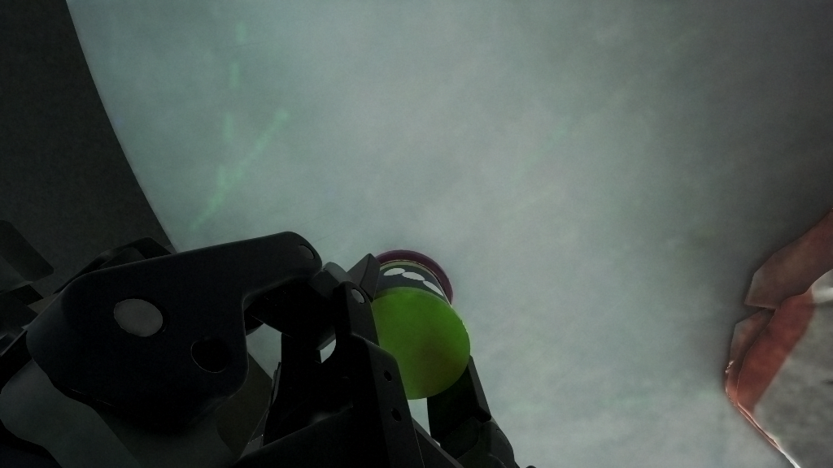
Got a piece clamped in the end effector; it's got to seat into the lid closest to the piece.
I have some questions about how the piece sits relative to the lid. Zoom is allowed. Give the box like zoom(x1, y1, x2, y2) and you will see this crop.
zoom(310, 230, 470, 390)
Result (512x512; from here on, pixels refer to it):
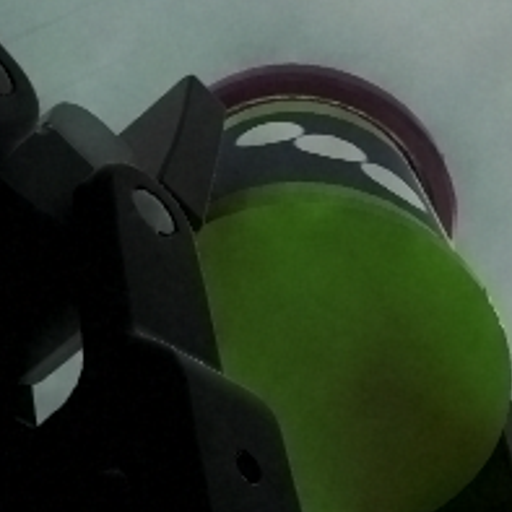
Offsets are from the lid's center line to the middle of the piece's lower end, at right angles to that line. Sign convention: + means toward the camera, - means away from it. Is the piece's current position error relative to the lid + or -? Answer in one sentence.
The error is +.
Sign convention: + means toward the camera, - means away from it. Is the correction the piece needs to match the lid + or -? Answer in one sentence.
The correction is -.
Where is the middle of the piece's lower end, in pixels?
(300, 205)
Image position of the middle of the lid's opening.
(300, 218)
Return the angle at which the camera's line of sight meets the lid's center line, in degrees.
26
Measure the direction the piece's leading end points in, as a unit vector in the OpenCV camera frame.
[-0.02, -0.27, 0.96]
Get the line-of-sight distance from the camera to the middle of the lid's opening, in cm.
18.4 cm
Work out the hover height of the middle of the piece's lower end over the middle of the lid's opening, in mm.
4.9
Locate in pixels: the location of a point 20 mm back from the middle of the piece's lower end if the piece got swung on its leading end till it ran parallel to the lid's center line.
(290, 267)
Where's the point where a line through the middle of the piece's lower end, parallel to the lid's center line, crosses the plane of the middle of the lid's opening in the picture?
(302, 192)
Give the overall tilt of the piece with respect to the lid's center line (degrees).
3
